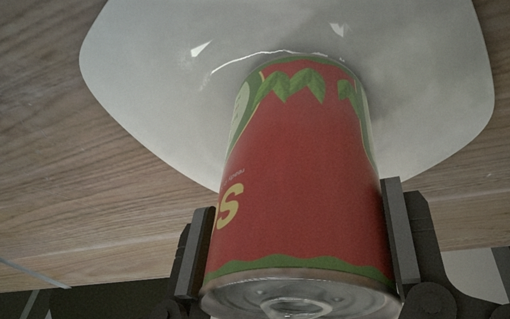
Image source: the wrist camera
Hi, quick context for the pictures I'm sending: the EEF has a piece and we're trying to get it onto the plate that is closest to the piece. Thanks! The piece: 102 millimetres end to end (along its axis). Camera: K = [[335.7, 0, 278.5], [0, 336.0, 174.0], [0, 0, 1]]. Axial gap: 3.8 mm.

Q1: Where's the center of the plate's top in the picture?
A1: (287,132)
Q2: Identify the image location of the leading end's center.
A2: (300,105)
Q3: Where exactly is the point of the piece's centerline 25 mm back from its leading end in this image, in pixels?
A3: (300,142)
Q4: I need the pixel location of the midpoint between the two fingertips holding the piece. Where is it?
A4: (296,205)
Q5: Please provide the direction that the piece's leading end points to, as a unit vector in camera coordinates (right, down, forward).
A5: [0.05, -0.81, 0.59]
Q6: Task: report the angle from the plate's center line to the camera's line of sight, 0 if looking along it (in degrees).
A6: 46
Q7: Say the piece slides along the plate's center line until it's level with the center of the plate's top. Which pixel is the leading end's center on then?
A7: (300,100)
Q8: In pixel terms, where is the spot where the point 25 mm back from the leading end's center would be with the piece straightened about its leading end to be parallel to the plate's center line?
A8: (299,141)
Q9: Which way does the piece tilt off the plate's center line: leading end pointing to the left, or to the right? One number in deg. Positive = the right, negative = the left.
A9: -1
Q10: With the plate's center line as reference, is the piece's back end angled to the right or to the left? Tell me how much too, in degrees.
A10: 1° right
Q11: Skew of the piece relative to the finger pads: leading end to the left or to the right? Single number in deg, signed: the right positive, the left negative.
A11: 0
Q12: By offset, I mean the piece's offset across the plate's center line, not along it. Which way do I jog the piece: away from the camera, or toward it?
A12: away
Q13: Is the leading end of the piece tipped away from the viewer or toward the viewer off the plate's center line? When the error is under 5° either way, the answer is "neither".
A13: neither
